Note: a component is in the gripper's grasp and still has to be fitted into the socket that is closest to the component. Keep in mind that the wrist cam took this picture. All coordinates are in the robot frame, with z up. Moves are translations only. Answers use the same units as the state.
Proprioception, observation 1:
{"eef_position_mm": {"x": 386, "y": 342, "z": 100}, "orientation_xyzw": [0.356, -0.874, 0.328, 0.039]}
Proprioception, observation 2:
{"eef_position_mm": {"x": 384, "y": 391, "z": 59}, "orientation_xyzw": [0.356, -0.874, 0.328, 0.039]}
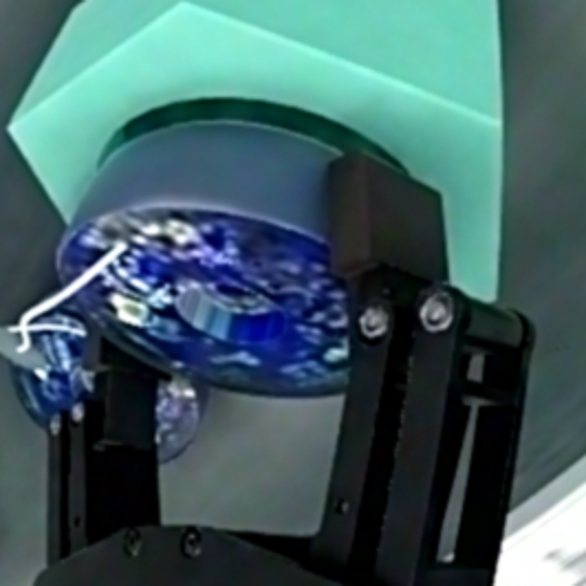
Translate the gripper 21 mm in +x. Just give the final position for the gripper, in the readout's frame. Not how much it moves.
{"x": 405, "y": 391, "z": 59}
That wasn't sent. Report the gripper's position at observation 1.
{"x": 386, "y": 342, "z": 100}
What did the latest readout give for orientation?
[0.356, -0.874, 0.328, 0.039]
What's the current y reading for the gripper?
391 mm
